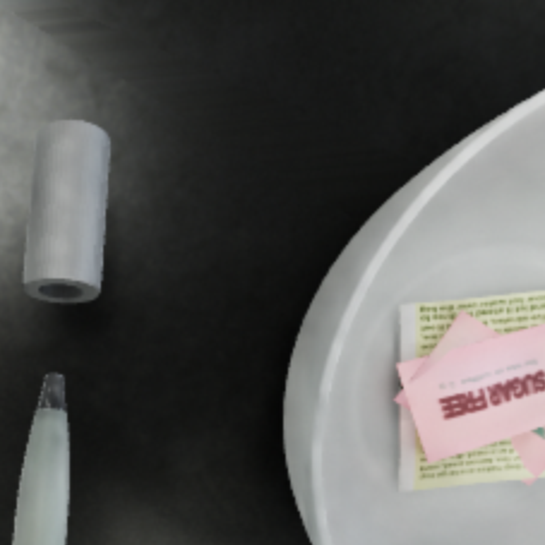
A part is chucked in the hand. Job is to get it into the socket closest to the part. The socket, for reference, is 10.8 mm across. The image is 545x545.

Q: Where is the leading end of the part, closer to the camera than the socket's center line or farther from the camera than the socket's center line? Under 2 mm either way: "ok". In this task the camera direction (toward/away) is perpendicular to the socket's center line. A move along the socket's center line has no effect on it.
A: Closer
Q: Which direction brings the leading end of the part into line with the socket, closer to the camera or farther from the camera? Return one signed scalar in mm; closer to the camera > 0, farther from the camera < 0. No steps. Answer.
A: -5.7
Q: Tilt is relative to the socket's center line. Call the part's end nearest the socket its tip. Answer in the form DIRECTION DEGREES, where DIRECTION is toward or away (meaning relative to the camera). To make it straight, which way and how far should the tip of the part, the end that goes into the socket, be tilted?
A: toward 6
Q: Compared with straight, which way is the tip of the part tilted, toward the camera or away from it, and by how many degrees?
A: Away from the camera, 6°
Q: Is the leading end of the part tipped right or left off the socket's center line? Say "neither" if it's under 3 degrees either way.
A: neither
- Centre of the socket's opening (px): (61, 291)
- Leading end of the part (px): (54, 375)
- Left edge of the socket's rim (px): (38, 289)
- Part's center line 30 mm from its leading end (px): (41, 512)
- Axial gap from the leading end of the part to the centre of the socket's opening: 21.1 mm
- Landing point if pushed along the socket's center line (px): (61, 283)
